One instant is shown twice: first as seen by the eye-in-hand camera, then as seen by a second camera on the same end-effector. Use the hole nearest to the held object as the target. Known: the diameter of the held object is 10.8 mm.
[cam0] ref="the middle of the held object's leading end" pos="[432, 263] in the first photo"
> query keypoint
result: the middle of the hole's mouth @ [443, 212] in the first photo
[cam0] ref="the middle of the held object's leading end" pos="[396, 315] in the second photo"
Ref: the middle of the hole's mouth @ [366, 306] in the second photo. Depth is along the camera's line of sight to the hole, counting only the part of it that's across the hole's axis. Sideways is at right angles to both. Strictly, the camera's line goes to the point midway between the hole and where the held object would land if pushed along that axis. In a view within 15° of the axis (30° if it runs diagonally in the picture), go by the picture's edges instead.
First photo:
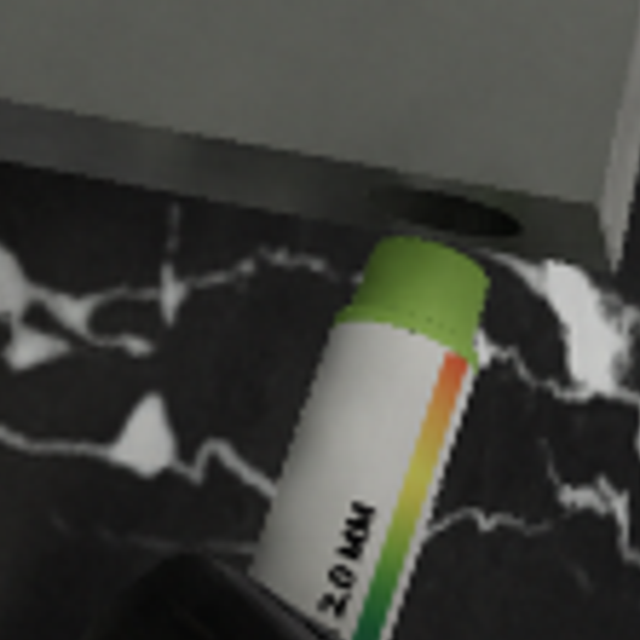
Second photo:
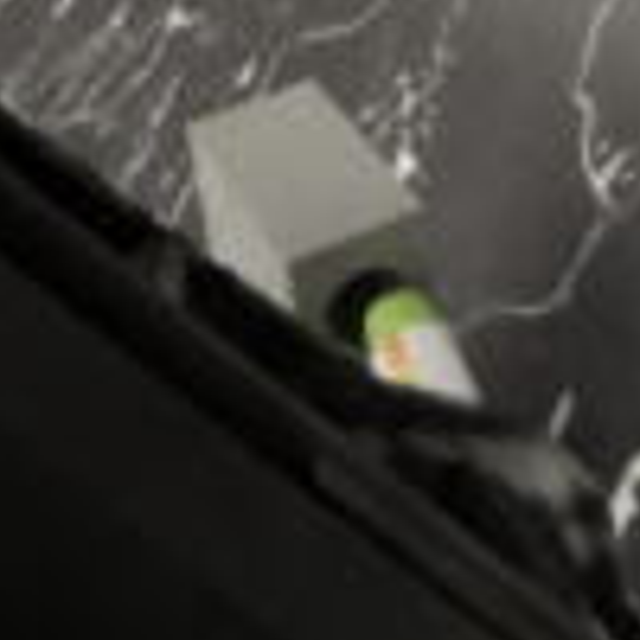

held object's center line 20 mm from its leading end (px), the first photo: [349, 514]
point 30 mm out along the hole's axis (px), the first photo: [351, 619]
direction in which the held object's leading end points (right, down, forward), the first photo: [0.29, -0.86, 0.43]
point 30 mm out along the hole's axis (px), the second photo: [481, 458]
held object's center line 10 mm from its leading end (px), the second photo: [420, 371]
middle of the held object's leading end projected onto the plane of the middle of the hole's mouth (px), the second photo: [385, 301]
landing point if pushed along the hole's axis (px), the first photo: [441, 221]
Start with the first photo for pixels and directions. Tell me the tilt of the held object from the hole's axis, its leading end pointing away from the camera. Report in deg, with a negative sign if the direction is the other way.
10
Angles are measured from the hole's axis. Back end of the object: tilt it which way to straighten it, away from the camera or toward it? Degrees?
Away from the camera, 10°
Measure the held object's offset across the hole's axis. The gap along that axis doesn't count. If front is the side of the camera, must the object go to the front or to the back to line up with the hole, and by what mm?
To the front, 3 mm.
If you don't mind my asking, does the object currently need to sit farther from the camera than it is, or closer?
closer
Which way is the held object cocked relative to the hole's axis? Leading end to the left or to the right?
right
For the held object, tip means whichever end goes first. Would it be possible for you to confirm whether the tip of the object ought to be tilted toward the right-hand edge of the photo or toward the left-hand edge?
It ought to be tilted toward the left-hand edge.
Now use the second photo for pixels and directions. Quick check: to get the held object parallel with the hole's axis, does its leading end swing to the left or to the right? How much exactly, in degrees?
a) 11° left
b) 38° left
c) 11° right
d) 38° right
a
